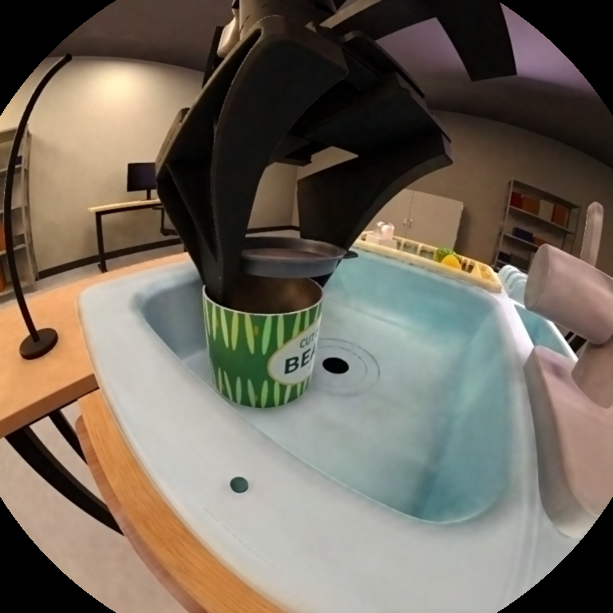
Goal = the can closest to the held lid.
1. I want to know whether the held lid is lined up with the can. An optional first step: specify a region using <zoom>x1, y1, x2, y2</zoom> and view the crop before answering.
<zoom>200, 180, 420, 400</zoom>
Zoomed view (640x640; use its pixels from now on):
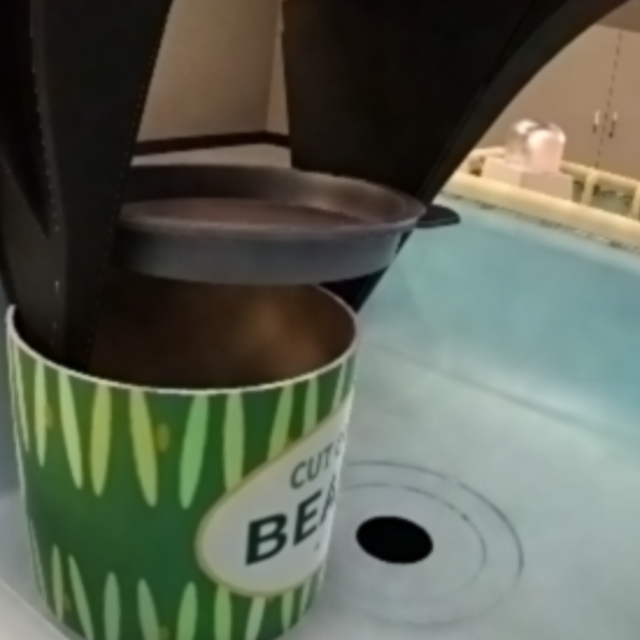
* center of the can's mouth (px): (184, 309)
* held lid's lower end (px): (236, 238)
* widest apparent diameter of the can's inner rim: 343 px
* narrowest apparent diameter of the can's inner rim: 132 px
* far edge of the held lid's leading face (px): (234, 208)
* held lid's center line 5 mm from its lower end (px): (237, 211)
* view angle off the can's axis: 68°
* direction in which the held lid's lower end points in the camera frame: [-0.08, 0.92, 0.39]
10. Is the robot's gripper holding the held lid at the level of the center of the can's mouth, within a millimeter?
no
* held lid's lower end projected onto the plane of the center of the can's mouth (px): (232, 293)
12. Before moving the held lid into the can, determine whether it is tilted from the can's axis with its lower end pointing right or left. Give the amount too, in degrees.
right, 1°
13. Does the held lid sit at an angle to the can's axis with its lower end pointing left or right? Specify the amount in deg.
right, 1°
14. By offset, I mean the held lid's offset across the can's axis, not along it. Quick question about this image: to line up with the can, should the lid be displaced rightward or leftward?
It should be displaced leftward.
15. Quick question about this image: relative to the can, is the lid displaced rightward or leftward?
It's displaced rightward.
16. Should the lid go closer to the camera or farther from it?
Closer
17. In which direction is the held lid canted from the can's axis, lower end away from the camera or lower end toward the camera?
toward
